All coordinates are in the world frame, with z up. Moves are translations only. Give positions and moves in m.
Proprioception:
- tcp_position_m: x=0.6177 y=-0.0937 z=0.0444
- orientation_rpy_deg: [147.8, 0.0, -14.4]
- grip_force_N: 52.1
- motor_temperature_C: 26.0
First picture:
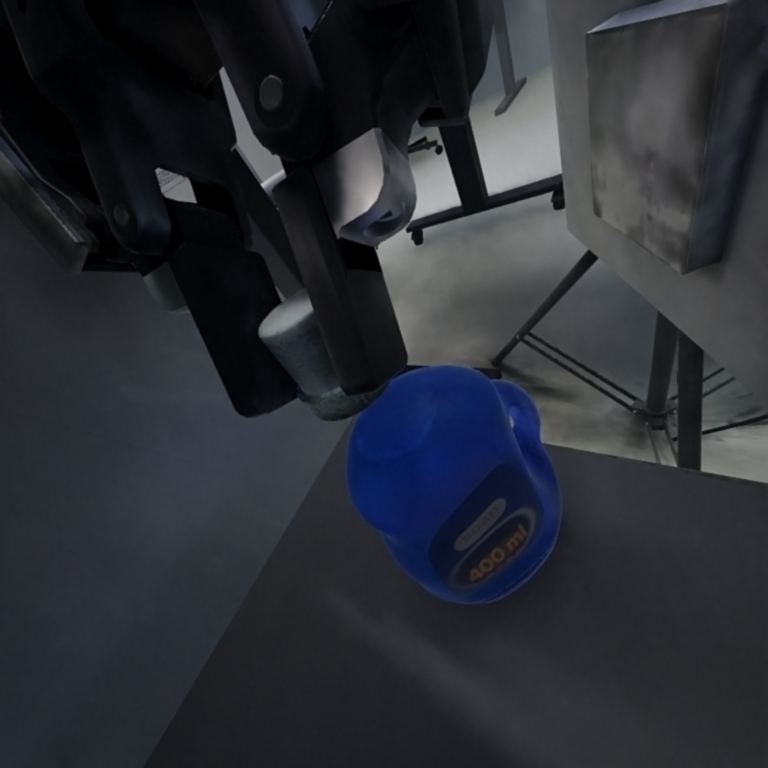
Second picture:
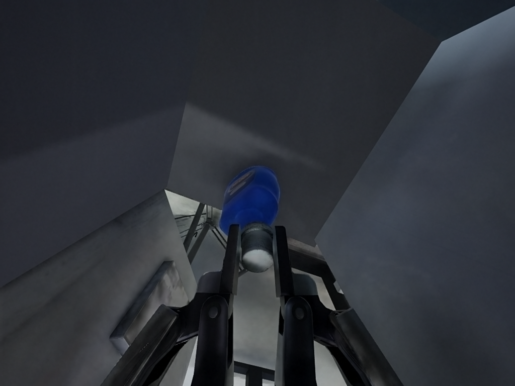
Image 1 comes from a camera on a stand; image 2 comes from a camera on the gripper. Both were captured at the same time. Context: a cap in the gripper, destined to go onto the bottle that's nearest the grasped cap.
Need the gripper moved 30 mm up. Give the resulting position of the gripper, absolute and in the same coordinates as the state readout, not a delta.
x=0.6177 y=-0.0937 z=0.0744
